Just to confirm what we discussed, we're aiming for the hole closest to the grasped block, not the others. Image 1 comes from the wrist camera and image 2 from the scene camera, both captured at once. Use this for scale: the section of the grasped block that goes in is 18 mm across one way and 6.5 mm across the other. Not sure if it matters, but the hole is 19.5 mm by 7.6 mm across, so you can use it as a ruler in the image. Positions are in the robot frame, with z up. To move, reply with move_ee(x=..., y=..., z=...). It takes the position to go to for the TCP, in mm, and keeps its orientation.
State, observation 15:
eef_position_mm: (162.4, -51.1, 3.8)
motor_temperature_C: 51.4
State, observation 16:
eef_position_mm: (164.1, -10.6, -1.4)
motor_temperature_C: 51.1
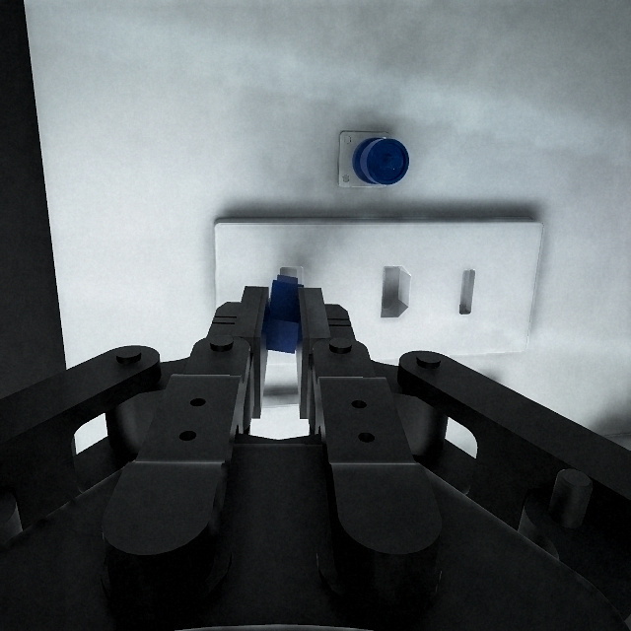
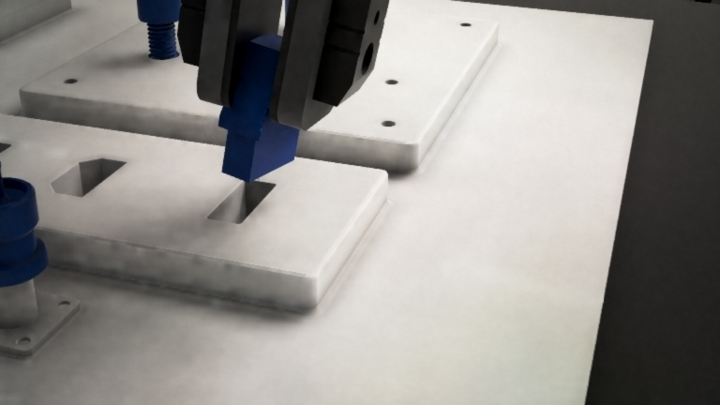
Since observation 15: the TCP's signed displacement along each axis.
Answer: (1.7, 40.5, -5.2)
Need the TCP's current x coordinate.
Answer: 164.1
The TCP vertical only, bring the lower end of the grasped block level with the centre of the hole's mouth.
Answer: move_ee(x=164.1, y=-10.6, z=-10.0)
